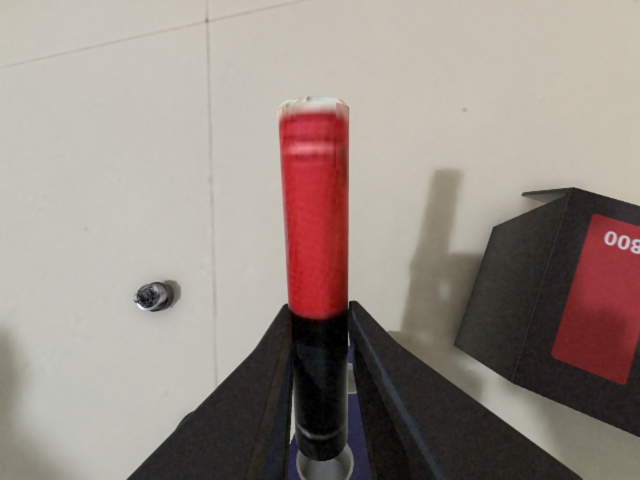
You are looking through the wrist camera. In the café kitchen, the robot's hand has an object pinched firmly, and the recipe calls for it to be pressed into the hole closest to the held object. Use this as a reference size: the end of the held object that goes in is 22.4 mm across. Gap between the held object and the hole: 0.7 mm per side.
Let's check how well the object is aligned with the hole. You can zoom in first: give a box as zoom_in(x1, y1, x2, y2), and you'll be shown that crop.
zoom_in(210, 240, 450, 480)
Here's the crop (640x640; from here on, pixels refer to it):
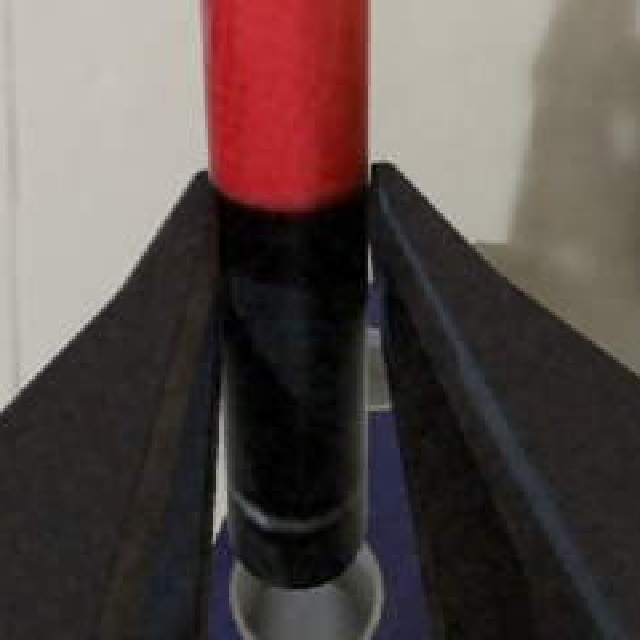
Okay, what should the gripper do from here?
Move the object 1.5 mm right and 2.0 mm to the far side. Then guide it straight in.
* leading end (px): (297, 527)
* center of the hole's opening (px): (306, 584)
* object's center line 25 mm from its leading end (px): (293, 401)
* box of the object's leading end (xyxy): [229, 468, 364, 597]
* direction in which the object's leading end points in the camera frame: [0.02, 0.97, 0.26]
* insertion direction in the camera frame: [0.00, 0.96, 0.26]
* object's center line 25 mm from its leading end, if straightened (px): (296, 402)
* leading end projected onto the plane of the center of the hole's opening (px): (297, 596)
